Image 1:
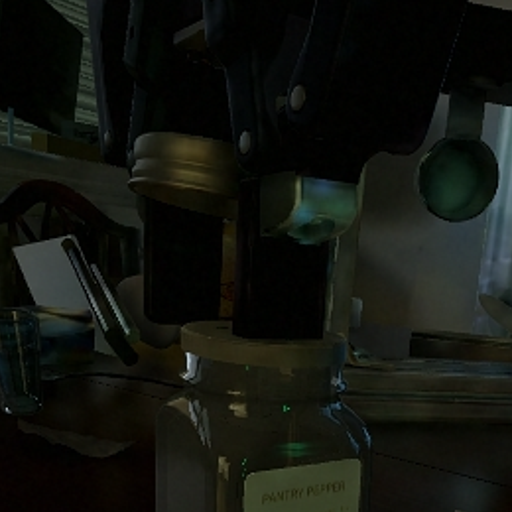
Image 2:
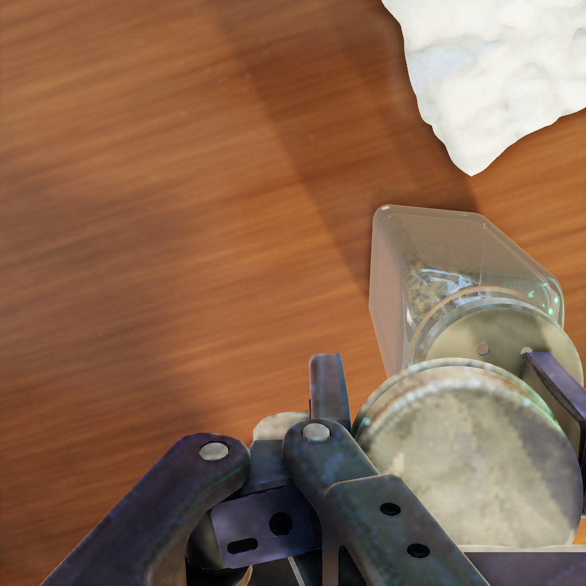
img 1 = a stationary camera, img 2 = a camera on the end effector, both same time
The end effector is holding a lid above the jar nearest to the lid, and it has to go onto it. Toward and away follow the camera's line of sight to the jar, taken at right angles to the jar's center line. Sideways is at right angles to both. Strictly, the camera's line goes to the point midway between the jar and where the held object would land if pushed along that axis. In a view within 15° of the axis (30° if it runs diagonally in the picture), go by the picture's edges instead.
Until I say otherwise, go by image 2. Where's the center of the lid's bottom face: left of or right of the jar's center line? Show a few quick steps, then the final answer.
Leading end at (456, 468), jar at (500, 388)
Gap along the axis ≈ 28.4 mm
Pushed straight on, it lands at (428, 406)
Its miss has a component of 71.1 px left
Scale that way ≈ 4.15 px/mm
Offset = 71.1 / 4.15 = 17.1 mm
So: Left

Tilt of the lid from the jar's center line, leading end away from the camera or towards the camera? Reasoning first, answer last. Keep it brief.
If it were straight, the lid would be seen about 34° from end-on
It's seen about 28° from end-on
Its tail end leans 34 - 28 = 6° towards the camera, so its leading end points away from the camera
So: Away
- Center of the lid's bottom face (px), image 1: (221, 209)
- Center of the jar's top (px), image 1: (265, 330)
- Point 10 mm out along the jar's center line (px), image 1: (268, 290)
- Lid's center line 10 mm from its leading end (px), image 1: (227, 169)
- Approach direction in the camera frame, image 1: [-0.10, 0.98, 0.19]
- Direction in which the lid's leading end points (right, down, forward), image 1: [-0.18, 0.98, 0.11]
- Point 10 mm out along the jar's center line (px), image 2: (513, 407)
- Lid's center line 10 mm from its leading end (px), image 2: (468, 491)
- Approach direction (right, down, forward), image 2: [-0.01, -0.29, 0.96]
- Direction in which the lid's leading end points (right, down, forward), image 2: [0.00, -0.18, 0.98]
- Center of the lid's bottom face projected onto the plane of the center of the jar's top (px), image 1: (214, 321)

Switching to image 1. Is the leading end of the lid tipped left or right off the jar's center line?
Left

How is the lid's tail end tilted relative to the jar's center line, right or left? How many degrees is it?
Right, 5 deg
